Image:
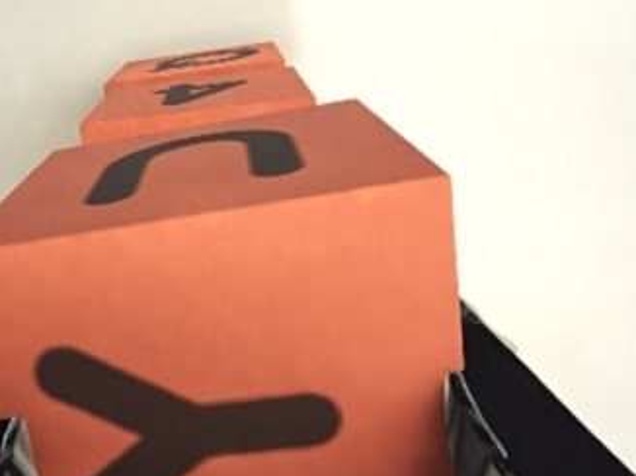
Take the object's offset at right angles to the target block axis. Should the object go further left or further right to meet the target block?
left
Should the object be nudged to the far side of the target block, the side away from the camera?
Yes
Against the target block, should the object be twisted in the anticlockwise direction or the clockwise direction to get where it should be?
clockwise
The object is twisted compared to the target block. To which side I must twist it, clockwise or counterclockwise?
Clockwise
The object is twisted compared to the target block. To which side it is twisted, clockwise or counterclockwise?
Counterclockwise
